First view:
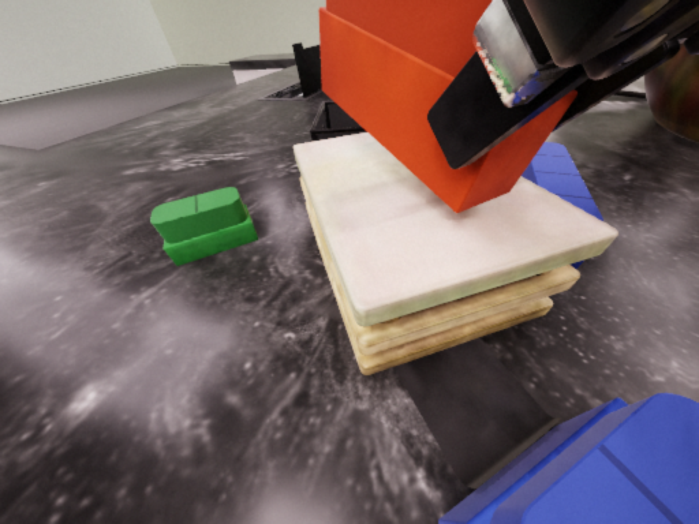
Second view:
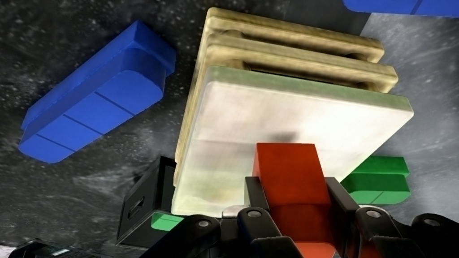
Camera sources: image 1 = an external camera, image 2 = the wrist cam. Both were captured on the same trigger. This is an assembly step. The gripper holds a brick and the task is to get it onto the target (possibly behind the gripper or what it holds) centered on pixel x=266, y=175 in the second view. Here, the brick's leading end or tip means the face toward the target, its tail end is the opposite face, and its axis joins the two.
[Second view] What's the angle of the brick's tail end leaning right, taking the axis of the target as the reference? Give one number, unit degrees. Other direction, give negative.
1
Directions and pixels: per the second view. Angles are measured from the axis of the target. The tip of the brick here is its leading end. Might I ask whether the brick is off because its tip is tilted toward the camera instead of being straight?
No
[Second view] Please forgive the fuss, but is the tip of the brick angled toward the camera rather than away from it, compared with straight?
No
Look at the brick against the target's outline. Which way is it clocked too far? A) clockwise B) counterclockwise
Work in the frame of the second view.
B
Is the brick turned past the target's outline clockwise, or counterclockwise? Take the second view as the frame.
counterclockwise
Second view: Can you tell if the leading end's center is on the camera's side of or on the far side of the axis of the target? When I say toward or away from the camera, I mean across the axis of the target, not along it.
far side
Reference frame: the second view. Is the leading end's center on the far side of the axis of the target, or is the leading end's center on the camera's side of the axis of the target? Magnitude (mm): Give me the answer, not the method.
far side, 7.9 mm
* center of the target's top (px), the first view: (405, 174)
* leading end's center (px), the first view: (397, 131)
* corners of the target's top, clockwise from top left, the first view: (291, 144), (423, 121), (626, 232), (356, 312)
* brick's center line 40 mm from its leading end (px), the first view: (416, 31)
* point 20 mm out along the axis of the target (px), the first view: (408, 137)
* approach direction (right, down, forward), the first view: [0.07, 0.71, 0.70]
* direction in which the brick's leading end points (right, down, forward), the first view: [-0.04, 0.58, 0.81]
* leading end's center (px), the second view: (270, 211)
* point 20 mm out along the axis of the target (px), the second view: (269, 203)
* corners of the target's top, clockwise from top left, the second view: (207, 80), (419, 113), (295, 223), (169, 214)
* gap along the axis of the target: 21.7 mm
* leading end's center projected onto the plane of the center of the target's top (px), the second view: (267, 180)
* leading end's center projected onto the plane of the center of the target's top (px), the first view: (394, 170)
